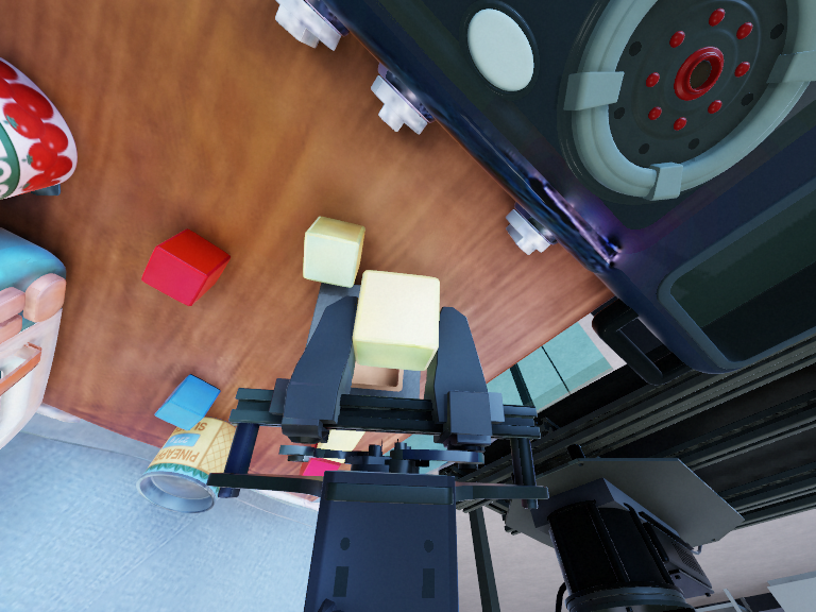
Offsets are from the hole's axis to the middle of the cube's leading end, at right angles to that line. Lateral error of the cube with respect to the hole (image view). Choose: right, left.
Right
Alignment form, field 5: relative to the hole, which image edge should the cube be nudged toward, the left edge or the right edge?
Left edge
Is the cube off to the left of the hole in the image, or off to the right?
It's off to the right.
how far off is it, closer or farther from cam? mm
closer, 4.7 mm
